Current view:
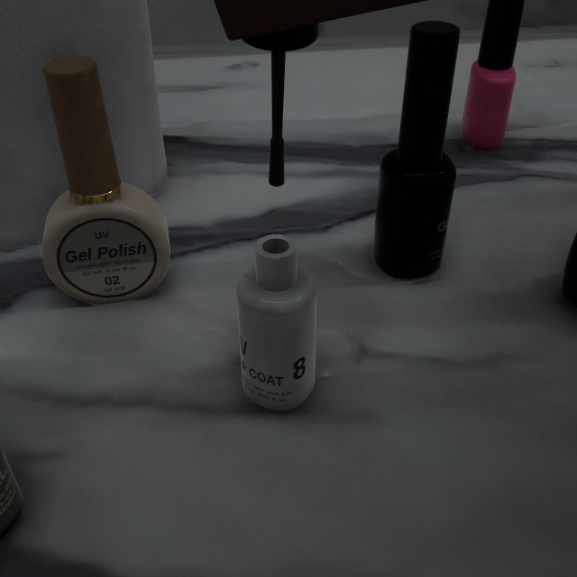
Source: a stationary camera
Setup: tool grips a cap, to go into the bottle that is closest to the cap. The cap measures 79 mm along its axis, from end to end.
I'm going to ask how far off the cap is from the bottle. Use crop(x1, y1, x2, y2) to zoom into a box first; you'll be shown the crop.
crop(160, 0, 440, 280)
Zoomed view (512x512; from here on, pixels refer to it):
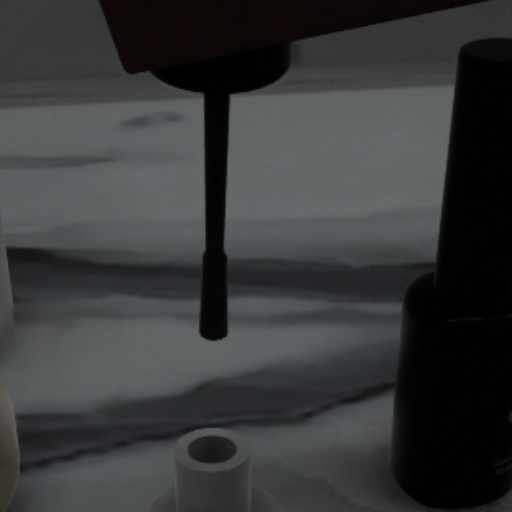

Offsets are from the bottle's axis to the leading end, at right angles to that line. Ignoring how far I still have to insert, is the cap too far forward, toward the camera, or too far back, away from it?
It's too far back.

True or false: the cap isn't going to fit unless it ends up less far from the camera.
True
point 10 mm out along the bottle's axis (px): [210, 390]

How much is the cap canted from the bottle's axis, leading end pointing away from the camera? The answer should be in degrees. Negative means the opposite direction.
6.7

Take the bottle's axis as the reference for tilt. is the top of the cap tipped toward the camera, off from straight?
yes
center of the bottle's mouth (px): [212, 449]
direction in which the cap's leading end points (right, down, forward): [-0.02, 0.71, 0.71]
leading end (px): [213, 332]
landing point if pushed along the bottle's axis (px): [215, 441]

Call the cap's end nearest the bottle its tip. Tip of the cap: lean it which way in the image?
Right
